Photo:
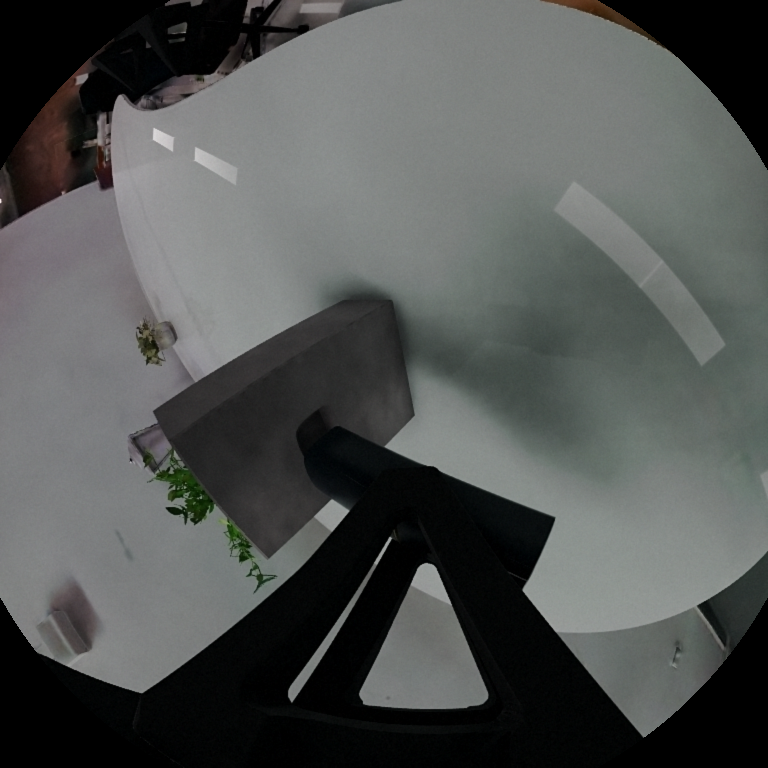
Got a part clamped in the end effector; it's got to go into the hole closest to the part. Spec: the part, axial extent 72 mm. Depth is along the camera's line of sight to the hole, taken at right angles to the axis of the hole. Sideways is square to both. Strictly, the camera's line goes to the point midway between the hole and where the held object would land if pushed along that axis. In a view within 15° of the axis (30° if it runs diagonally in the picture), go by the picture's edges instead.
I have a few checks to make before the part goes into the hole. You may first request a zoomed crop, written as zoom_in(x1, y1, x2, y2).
zoom_in(150, 360, 550, 760)
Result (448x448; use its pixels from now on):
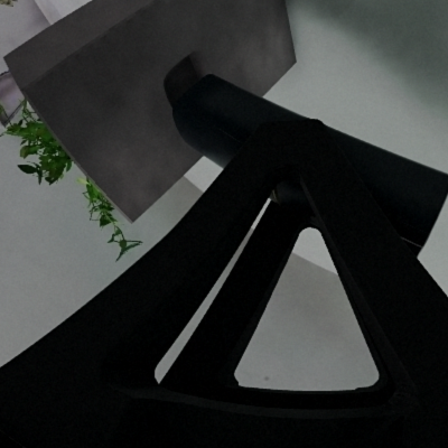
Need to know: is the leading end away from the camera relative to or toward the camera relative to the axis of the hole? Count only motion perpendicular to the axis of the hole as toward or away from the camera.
toward
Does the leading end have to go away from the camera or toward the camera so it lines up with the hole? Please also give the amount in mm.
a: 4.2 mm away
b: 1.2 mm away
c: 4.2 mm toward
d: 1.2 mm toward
a
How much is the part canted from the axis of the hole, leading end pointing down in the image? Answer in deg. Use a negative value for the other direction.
-2
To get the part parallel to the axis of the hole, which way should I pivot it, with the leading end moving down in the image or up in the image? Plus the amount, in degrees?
2° down
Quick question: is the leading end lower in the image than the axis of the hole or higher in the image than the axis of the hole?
lower
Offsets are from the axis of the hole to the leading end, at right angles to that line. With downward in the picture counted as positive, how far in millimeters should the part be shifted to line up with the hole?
-6.1 mm
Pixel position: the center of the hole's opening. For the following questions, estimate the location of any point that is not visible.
(190, 86)
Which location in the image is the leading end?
(200, 112)
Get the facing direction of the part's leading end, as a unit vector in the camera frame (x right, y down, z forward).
[-0.76, -0.23, 0.61]
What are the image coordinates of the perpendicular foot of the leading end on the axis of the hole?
(216, 98)
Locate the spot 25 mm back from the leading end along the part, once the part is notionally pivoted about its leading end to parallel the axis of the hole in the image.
(263, 144)
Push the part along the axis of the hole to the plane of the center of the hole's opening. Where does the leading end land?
(174, 98)
